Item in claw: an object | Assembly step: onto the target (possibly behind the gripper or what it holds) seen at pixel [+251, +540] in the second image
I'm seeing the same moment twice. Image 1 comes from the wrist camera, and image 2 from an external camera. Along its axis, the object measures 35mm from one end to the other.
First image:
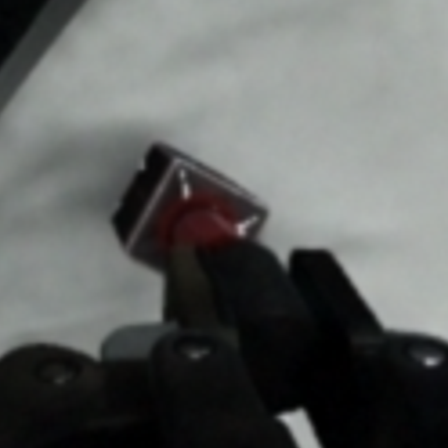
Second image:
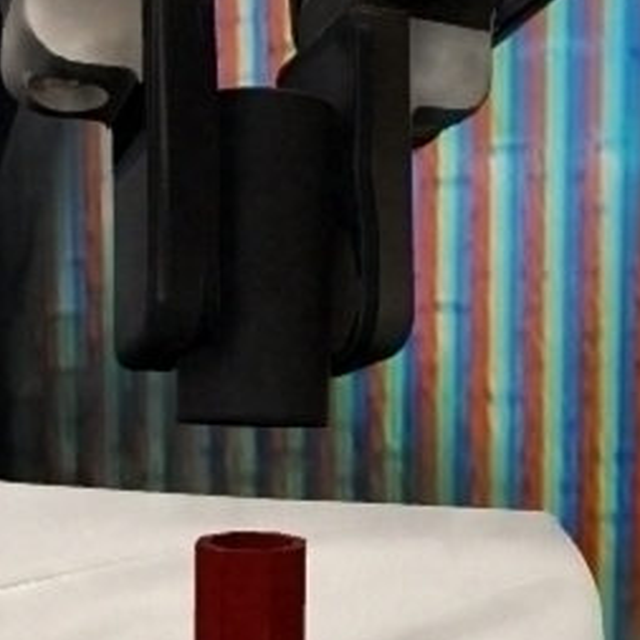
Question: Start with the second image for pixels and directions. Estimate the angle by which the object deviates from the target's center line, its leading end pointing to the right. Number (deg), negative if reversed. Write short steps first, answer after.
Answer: Leading end at x=251, y=424
30 mm back along its center line: x=260, y=152
If it were straight, that would be at x=251, y=145
The difference has a component of 9.2 px to the right
At about 9.21 px/mm, that's 9.2 / 9.21 = 1.0 mm
Its back end leans asin(1.0 / 30) = 2° that way, so its leading end points to the left
So: -2
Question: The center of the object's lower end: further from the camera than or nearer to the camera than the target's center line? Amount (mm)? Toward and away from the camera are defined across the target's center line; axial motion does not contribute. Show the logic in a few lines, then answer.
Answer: The second image: leading end at x=251, y=424, target at x=251, y=540
The first image: leading end at x=239, y=282, target at x=226, y=264
Let g be the gap along the axis, d the offset away from the second image's camera, and s the offset to the right in the second image
s ≈ 0.0 mm
In the second image it looks 12.6 mm out along the axis: 0.98 g + 0.19 d = 12.6
In the first image it looks -0.4 mm across the axis (right is positive): -0.88 d - 0.48 s = -0.4
Solving: g = 12.8 mm, d = 0.5 mm
So: 0.5 mm further
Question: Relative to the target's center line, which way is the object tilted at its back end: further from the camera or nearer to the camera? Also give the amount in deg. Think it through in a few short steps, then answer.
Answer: If it were straight, the object would be seen about 85° from end-on
It's seen about 92° from end-on
Its back end leans 92 - 85 = 7° further from the camera, so its leading end points nearer to the camera
So: 7 deg further
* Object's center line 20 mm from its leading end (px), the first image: x=257, y=325
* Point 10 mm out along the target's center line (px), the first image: x=237, y=277
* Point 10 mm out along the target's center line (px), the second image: x=251, y=450
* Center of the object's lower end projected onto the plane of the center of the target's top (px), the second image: x=252, y=540
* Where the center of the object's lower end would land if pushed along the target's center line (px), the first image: x=225, y=266
